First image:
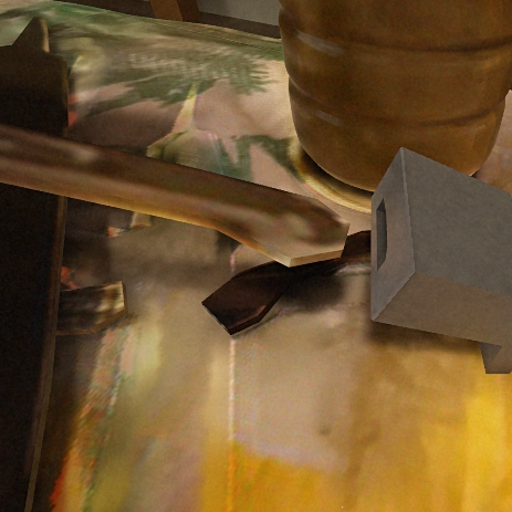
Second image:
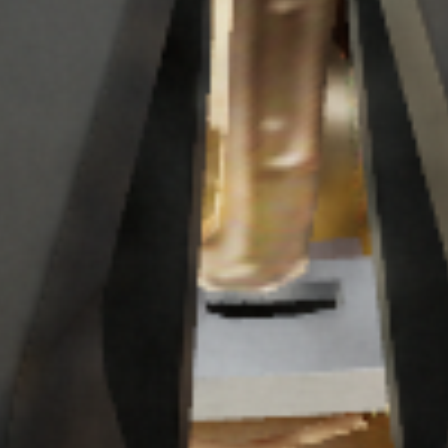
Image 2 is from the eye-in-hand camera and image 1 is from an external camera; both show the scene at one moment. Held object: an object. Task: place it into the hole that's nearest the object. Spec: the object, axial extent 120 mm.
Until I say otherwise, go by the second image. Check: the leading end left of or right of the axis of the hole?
Left
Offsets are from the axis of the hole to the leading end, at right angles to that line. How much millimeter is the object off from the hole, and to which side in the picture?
4.8 mm to the left
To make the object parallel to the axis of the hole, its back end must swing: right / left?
Right
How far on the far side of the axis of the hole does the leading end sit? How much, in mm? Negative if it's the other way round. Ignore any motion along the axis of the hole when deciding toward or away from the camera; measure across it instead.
-0.5
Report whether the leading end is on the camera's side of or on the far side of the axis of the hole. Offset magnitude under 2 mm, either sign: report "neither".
neither
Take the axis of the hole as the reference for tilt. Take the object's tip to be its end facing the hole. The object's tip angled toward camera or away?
toward
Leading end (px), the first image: [348, 238]
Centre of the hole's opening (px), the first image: [381, 230]
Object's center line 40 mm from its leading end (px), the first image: [110, 188]
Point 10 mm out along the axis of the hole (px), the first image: [338, 217]
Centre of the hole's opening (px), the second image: [274, 300]
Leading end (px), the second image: [240, 285]
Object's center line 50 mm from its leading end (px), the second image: [245, 127]
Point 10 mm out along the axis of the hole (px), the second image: [277, 281]
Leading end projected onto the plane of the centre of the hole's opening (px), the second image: [239, 298]
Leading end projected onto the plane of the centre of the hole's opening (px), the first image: [381, 248]
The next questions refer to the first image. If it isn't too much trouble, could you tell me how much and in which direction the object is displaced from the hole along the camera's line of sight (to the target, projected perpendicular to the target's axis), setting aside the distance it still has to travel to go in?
3.2 mm toward the camera
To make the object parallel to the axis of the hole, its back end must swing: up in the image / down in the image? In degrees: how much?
Up, 4 degrees
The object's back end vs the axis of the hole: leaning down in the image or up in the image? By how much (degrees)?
Down, 4 degrees
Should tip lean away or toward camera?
away
